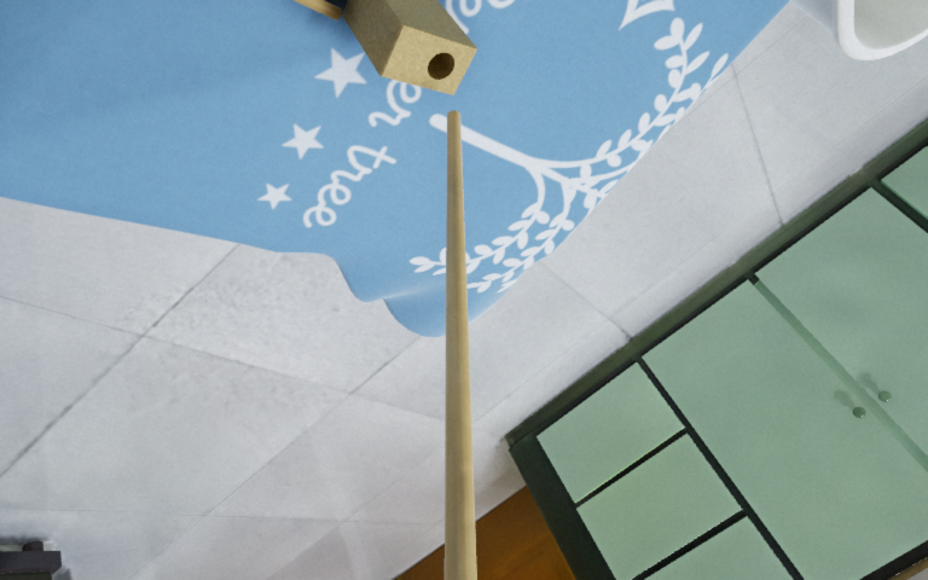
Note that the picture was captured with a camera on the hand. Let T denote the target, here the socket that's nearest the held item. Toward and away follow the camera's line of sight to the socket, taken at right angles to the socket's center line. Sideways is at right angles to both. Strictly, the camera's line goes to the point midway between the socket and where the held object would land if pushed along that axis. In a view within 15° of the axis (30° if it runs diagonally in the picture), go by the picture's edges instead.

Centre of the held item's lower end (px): (453, 115)
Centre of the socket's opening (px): (441, 66)
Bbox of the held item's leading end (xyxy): [447, 109, 460, 120]
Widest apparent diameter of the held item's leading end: 14 px
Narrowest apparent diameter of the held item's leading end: 11 px
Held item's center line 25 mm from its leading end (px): (454, 167)
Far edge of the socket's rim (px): (448, 75)
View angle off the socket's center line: 39°
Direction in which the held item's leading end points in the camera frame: [-0.02, -0.78, 0.63]
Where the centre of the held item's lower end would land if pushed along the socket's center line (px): (436, 89)
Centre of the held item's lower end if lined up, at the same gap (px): (459, 91)
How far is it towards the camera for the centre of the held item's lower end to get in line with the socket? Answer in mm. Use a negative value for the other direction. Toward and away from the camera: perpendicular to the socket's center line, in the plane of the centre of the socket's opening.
+6
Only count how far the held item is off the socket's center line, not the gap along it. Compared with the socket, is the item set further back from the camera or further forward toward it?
Further back
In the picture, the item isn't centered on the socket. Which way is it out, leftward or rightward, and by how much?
Leftward, 6 mm
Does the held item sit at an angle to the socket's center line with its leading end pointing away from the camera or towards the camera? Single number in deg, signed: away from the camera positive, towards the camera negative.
+13
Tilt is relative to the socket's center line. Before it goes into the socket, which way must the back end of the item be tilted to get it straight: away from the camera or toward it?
The back end must be tilted 13° away from the camera.
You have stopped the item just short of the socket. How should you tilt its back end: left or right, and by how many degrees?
Right, 19°
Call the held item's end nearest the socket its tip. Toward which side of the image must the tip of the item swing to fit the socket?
Left
